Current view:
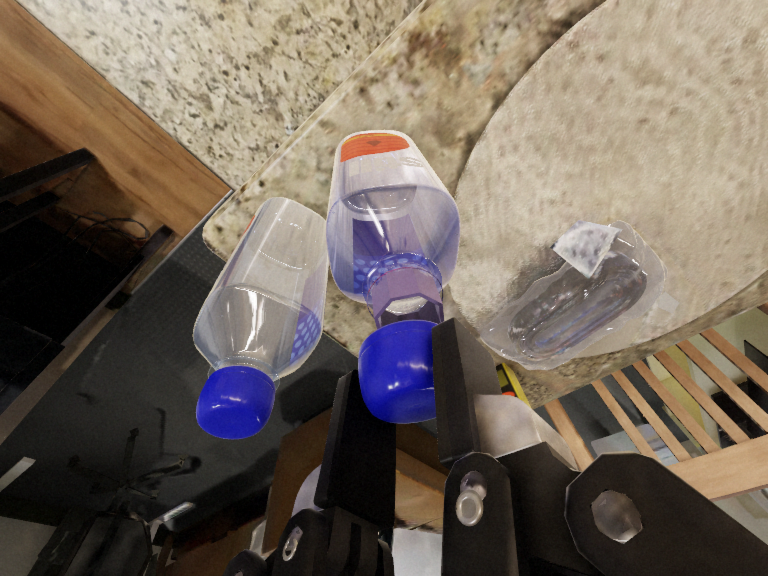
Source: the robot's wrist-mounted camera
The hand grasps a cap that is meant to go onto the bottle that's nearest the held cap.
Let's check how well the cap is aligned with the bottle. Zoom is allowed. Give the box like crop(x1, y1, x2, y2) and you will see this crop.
crop(280, 250, 490, 460)
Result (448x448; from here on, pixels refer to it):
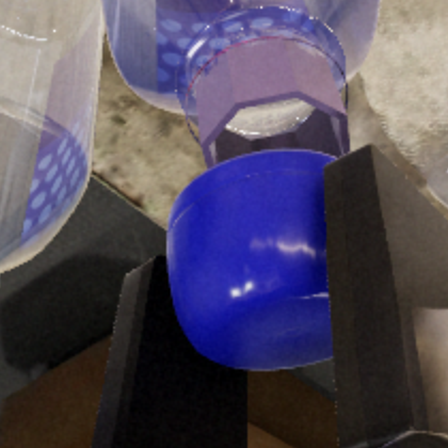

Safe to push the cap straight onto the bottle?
No. Tilt the cap's rear end 11° toward the viewer, pivoting on its leading end. Move the cap 3.3 mm to the right and 1.0 mm away from the viewer. Then push it straight on.
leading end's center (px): (267, 206)
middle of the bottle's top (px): (277, 152)
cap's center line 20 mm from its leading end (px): (292, 332)
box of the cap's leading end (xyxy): [167, 144, 365, 257]
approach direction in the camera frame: [-0.09, -0.59, 0.80]
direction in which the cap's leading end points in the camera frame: [-0.12, -0.73, 0.68]
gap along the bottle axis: 12.4 mm
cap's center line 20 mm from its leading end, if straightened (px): (289, 318)
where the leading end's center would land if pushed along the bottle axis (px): (257, 152)
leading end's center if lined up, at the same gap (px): (289, 206)
